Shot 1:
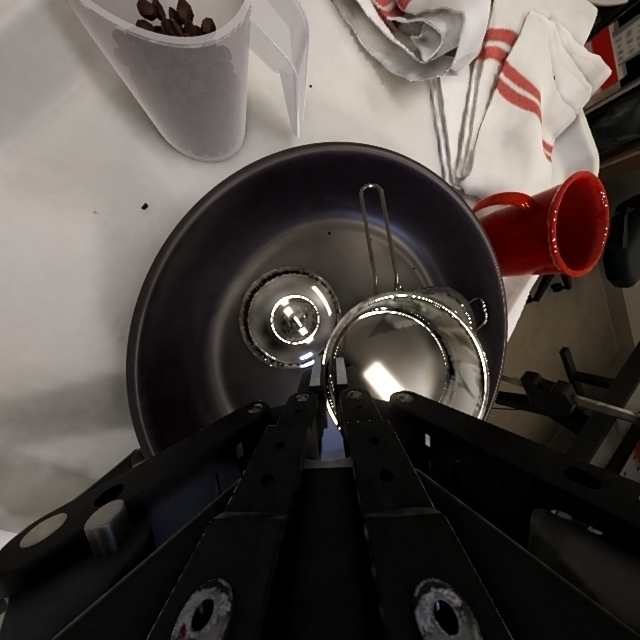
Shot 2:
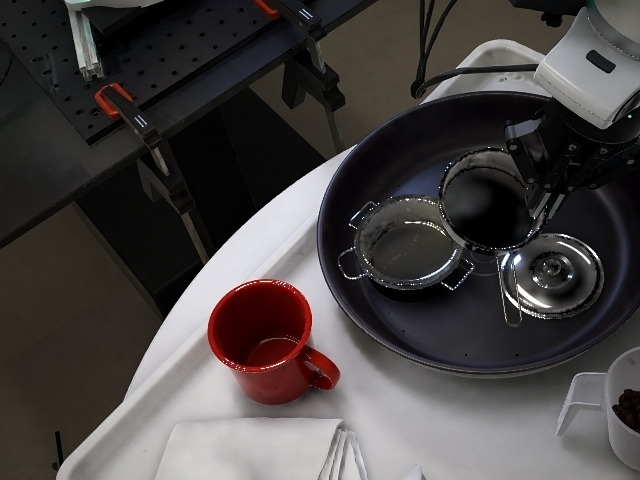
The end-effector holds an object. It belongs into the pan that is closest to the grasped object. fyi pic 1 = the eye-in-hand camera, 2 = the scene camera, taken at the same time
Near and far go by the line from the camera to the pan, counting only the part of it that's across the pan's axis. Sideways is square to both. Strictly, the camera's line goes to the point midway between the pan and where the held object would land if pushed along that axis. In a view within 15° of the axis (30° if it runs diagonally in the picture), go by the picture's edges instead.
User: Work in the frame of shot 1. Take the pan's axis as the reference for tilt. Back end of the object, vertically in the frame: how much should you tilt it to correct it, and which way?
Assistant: 3.9°, down

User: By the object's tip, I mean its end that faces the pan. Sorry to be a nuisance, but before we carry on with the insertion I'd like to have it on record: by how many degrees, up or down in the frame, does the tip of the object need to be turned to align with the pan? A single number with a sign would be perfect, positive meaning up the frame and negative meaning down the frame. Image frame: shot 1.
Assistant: +3.9°

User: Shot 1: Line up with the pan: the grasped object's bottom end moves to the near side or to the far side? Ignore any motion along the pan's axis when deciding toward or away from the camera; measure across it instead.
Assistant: Far side

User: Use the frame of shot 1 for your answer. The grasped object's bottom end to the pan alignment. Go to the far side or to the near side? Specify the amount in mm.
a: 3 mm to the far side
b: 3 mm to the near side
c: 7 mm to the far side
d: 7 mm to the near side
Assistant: a

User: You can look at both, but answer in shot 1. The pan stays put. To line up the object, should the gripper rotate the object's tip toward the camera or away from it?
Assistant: Rotate the tip 19.5° toward the camera.

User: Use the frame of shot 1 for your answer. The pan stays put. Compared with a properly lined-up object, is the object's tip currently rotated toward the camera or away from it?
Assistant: The tip is rotated 19.5° away from the camera.

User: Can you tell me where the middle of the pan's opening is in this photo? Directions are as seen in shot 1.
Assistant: (377, 364)

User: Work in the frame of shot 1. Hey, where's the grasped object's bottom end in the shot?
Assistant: (389, 369)

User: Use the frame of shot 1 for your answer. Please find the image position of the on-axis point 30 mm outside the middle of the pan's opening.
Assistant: (404, 378)

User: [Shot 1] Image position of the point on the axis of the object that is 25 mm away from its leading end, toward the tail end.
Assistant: (407, 374)

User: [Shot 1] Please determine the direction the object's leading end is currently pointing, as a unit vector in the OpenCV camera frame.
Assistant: [-0.04, 0.12, 0.99]

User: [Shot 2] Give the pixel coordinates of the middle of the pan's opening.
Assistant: (486, 219)

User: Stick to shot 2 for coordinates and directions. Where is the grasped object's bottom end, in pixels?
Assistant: (487, 209)

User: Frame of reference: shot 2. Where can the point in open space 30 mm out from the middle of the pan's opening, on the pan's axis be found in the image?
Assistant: (485, 199)

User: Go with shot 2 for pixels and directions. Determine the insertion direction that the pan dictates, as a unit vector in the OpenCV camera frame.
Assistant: [0.16, 0.56, 0.81]

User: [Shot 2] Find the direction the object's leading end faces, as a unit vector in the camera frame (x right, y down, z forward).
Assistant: [-0.09, 0.36, 0.93]

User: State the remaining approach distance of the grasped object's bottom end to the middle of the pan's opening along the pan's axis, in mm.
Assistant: 18 mm

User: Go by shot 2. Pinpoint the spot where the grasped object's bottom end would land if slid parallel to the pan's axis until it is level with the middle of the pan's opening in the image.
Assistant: (488, 221)

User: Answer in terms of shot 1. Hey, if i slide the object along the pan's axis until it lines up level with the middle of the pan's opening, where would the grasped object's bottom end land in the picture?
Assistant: (374, 361)

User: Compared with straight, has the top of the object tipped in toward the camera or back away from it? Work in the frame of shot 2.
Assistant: It has tipped 13.5 degrees in toward the camera.

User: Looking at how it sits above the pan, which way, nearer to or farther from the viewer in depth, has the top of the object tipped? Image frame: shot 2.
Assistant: Toward the viewer
